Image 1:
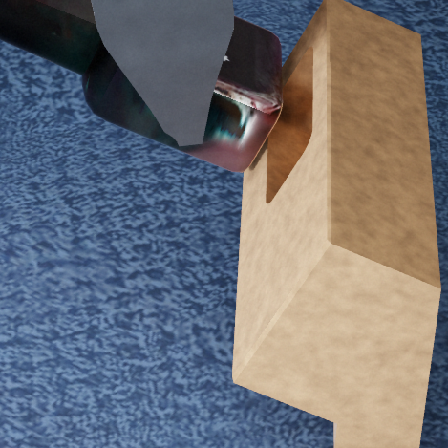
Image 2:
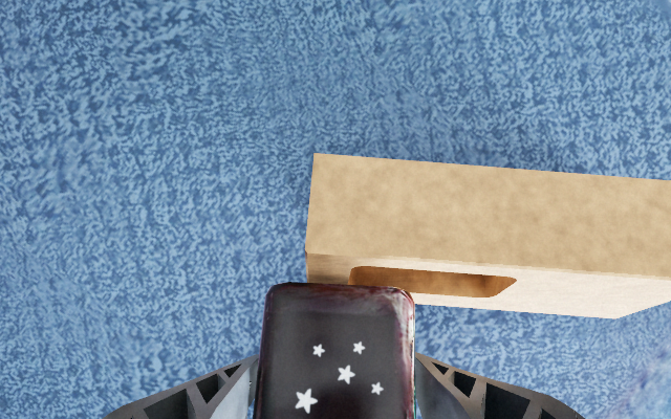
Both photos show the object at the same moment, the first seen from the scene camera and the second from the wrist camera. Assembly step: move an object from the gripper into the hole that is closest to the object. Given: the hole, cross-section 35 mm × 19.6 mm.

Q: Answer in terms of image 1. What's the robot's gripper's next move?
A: Twist the object 2.0 deg clockwise, as seen from its tail end. Shift the object 1 mm toward the bottom of the picture and 21 mm toward the viewer. Then push it straight in.

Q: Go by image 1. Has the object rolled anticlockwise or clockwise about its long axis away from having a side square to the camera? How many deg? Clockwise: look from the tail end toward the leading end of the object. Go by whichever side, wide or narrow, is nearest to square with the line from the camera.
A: 29.8 deg clockwise

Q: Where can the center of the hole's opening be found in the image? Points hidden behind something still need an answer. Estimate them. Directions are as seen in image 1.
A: [289, 123]

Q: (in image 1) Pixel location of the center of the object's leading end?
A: [263, 104]

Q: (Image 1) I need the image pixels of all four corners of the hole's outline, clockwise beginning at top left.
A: [313, 39], [312, 138], [265, 211], [269, 110]

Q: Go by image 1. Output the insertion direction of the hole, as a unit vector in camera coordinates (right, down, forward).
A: [0.91, 0.37, 0.18]

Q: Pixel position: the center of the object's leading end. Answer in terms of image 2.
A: [340, 293]

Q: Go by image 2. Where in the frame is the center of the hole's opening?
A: [427, 283]

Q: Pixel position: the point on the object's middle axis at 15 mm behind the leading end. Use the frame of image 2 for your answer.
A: [337, 357]

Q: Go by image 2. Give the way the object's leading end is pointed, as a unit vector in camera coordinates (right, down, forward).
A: [0.05, -0.92, 0.38]

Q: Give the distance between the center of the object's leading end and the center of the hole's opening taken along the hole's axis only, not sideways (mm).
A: 1

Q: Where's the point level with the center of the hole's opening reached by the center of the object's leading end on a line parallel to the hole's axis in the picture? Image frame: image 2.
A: [340, 287]

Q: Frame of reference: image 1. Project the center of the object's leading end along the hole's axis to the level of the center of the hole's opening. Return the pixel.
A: [268, 107]

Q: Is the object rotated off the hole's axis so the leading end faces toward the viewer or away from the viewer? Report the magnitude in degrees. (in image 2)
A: 0.6 deg toward
